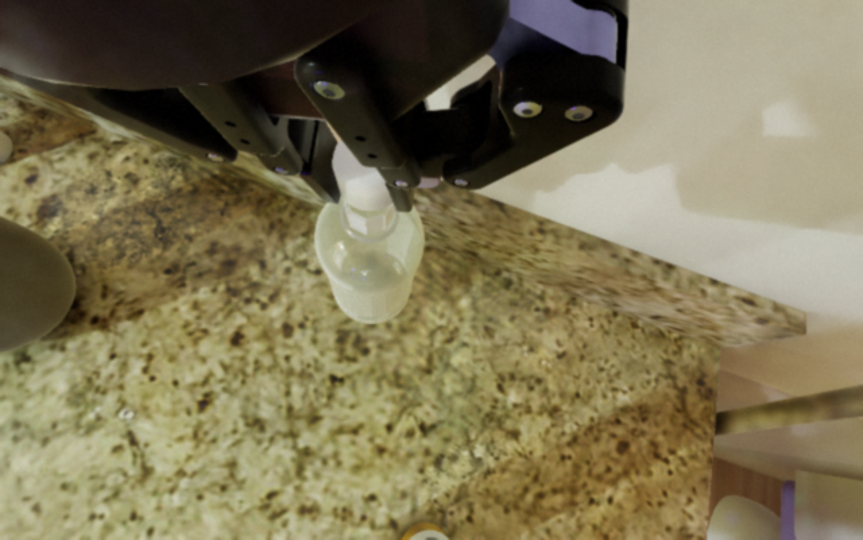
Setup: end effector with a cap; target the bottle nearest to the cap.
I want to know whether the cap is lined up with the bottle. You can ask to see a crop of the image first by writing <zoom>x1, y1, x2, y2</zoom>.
<zoom>290, 120, 430, 260</zoom>
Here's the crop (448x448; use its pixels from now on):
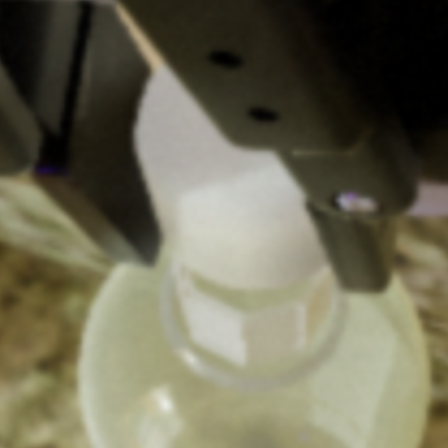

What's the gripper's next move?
Tilt the cap's upper end 6 degrees to the right and 5 degrees nearer to the camera, pivoting on its bottom. Move the cap 1.3 mm to the left and 5.6 mm nearer to the camera. Then slide it straight on.
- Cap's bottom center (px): (260, 201)
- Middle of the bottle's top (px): (252, 247)
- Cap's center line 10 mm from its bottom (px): (251, 157)
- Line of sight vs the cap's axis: 35 degrees
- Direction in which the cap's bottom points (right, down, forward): [-0.02, 0.38, 0.93]
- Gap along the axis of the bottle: 2.6 mm
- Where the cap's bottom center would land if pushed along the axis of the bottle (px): (260, 211)
